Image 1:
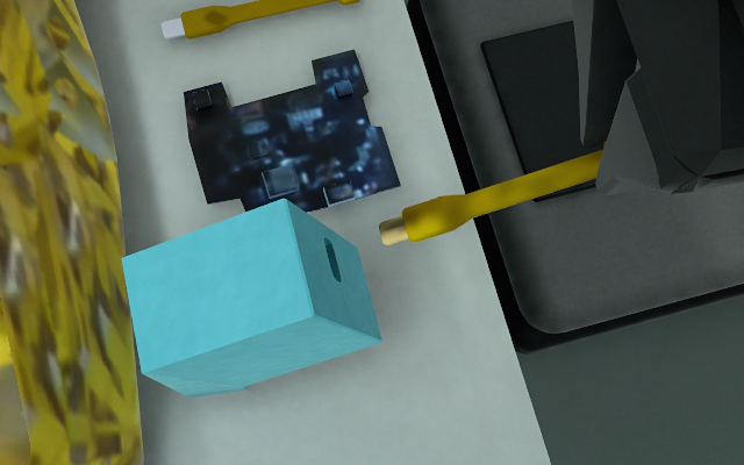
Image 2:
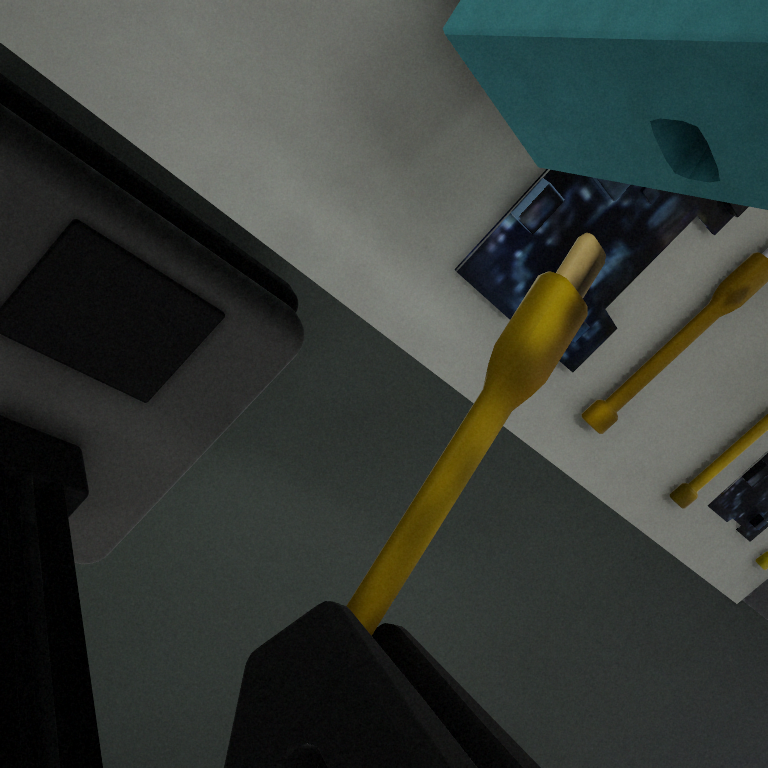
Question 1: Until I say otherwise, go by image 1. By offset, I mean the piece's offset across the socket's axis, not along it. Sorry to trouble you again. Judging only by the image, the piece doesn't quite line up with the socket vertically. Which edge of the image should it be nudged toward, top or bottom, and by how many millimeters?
Bottom, 1.9 mm

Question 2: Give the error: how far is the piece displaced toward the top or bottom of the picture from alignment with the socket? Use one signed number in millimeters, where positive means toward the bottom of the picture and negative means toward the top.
-1.9 mm

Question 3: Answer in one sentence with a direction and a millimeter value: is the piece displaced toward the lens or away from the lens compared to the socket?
It is displaced 8.1 mm away from the lens.
